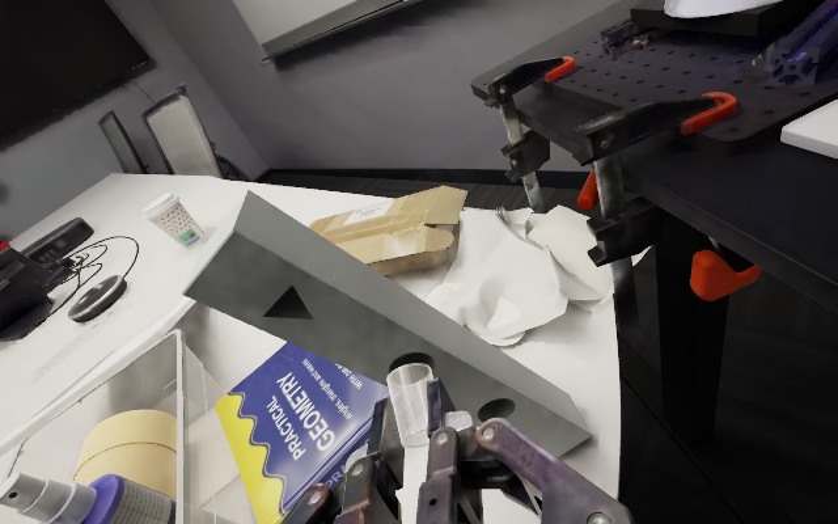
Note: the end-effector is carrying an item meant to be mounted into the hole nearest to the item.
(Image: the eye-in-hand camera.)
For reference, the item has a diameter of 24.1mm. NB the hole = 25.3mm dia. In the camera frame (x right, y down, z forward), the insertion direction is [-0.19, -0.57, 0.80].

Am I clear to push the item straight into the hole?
No. Tilt the item's back end 12.2° towards the camera, pivoting on its leading end. Move the item 2.2 mm right. Then push it straight in.
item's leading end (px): (409, 374)
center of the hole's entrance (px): (412, 368)
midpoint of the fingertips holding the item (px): (415, 403)
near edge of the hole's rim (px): (408, 353)
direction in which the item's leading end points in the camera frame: [-0.23, -0.72, 0.66]
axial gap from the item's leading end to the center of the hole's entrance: 3.4 mm
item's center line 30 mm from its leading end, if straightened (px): (419, 425)
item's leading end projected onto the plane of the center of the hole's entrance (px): (408, 369)
